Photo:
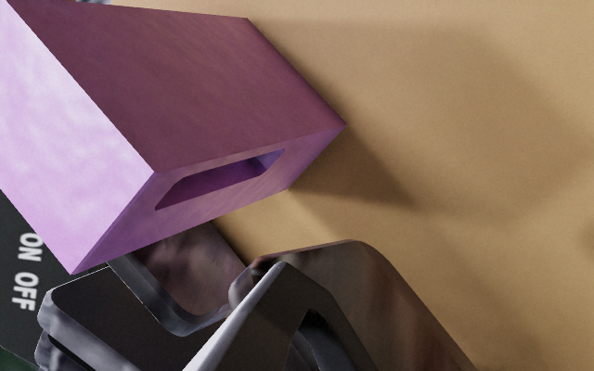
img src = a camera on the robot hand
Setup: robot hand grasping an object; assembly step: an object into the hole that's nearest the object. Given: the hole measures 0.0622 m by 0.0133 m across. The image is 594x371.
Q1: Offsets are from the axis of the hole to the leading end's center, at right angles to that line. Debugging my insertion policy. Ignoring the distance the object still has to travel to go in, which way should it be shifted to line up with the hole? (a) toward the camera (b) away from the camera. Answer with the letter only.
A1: b

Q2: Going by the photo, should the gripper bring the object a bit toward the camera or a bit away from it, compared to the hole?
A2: A bit away from the camera, 26 mm.

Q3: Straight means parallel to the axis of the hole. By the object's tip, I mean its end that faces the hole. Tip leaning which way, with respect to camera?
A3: Away from the camera.

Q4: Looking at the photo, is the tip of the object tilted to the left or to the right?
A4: To the right.
